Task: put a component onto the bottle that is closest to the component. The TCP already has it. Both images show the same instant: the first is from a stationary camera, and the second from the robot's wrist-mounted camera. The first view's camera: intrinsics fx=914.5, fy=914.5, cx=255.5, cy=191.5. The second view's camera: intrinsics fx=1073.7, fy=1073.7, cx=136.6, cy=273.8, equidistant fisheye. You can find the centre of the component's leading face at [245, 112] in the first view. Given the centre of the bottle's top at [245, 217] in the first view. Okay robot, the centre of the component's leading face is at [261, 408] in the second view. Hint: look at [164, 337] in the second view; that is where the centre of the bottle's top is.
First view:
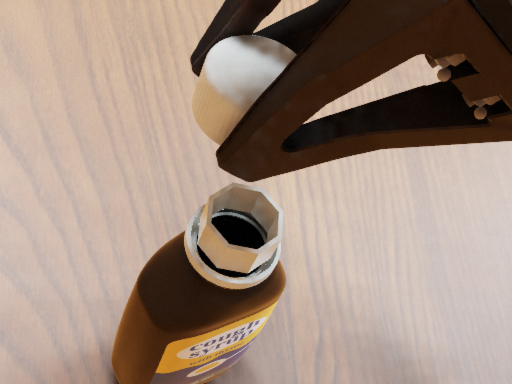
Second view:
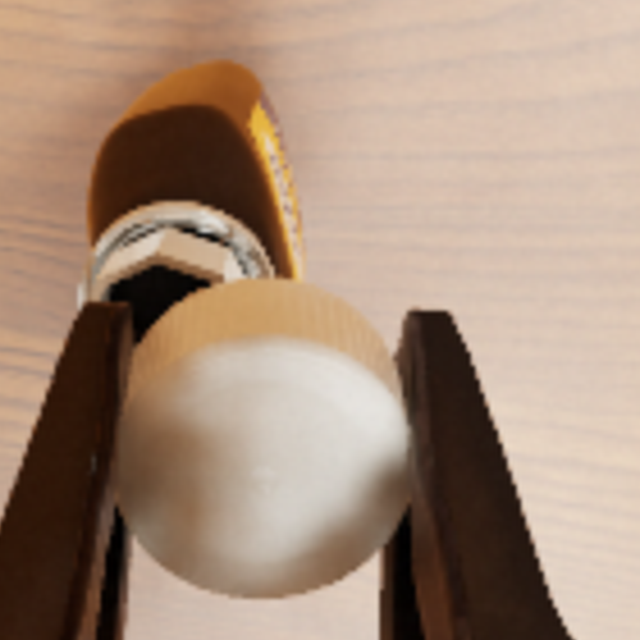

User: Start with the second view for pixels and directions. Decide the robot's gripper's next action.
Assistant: Swing the component's rear end 3 deg to the left, pivoting on its leading end. Shift the component 13.4 mm to the left and 8.1 mm away from the viewer. Then push it straight on.
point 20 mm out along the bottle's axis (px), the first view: [264, 180]
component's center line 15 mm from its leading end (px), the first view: [259, 74]
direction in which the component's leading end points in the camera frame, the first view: [-0.25, 0.58, 0.77]
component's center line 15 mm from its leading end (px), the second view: [263, 477]
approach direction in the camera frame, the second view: [0.16, -0.31, 0.94]
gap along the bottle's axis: 31.8 mm
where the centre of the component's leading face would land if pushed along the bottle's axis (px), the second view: [273, 306]
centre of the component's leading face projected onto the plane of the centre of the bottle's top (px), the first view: [218, 175]
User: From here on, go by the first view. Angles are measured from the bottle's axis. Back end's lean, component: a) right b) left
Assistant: b
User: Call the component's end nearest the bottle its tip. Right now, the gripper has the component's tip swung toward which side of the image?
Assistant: Right
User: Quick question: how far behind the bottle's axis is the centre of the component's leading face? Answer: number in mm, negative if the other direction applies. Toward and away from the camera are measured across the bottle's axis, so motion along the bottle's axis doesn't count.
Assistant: 9.5
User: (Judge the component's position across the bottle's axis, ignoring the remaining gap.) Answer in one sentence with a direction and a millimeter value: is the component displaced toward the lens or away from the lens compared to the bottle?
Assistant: It is displaced 9.5 mm away from the lens.
